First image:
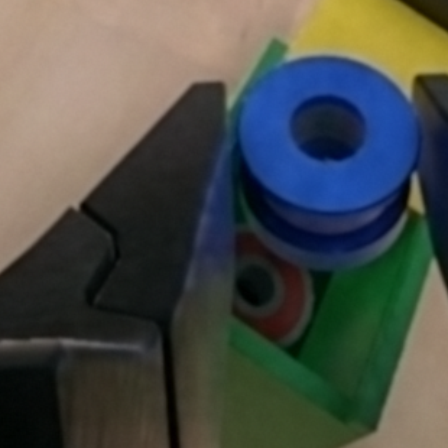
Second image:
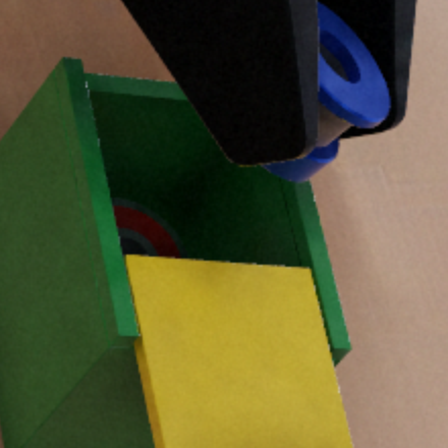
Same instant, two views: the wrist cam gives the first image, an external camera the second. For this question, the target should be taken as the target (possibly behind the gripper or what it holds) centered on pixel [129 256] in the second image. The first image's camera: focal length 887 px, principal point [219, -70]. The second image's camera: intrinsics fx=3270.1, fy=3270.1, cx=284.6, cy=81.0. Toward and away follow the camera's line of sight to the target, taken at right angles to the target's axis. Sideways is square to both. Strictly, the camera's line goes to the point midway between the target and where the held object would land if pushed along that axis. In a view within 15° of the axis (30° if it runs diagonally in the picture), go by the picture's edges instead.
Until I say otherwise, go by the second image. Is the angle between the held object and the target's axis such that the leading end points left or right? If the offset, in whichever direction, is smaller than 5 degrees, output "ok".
left
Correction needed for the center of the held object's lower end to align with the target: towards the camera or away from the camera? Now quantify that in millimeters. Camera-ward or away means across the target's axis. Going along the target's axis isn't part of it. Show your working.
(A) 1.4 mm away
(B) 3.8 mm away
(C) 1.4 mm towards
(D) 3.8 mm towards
The second image: leading end at [259, 119], target at [129, 256]
The first image: leading end at [323, 189], target at [255, 285]
Let g be the gap along the axis, d the offset away from the second image's camera, and s the offset to the right in the second image
s ≈ 1.5 mm
In the second image it looks 24.1 mm out along the axis: 0.66 g + 0.75 d = 24.1
In the first image it looks 13.2 mm out along the axis: 0.49 g - 0.8 d + 0.35 s = 13.2
Solving: g = 32.1 mm, d = 3.8 mm
So: D
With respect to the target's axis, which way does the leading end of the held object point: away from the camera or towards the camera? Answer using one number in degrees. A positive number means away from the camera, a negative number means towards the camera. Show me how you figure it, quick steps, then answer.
If it were straight, the held object would be seen about 45° from end-on
It's seen about 66° from end-on
Its rear end leans 66 - 45 = 21° away from the camera, so its leading end points towards the camera
So: -21
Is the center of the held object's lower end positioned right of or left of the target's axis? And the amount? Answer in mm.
right, 1.5 mm
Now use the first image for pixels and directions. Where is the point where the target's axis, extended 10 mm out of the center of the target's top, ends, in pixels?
[282, 261]
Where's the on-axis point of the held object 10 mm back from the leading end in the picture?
[326, 146]
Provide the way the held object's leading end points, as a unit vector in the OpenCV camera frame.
[0.05, 0.69, 0.72]
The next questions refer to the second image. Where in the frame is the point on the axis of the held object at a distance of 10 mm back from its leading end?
[314, 74]
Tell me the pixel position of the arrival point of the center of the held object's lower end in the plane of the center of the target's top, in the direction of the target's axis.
[151, 247]
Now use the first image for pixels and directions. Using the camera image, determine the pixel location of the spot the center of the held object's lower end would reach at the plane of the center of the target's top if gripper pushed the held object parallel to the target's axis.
[229, 280]
